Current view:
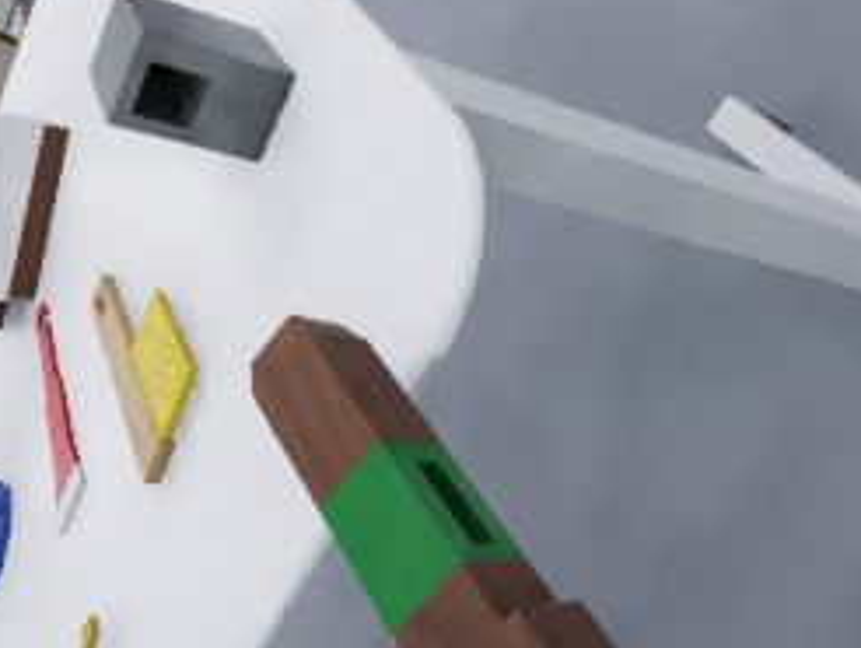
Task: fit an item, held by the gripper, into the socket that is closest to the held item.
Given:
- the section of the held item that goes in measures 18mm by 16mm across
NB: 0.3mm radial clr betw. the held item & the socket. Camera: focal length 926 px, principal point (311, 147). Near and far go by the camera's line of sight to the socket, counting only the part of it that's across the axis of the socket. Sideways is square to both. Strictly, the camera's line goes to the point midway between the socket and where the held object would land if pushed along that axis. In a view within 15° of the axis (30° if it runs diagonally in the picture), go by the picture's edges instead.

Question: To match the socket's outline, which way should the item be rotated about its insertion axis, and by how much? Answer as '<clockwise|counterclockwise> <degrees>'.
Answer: counterclockwise 12

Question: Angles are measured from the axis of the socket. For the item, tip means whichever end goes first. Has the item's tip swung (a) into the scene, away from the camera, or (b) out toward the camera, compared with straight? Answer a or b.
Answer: b

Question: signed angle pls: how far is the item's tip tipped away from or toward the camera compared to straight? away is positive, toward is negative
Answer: -15°

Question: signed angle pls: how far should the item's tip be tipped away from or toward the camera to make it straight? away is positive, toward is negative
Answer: +15°

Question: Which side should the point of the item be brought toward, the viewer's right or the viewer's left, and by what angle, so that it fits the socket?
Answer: The viewer's right, 5°
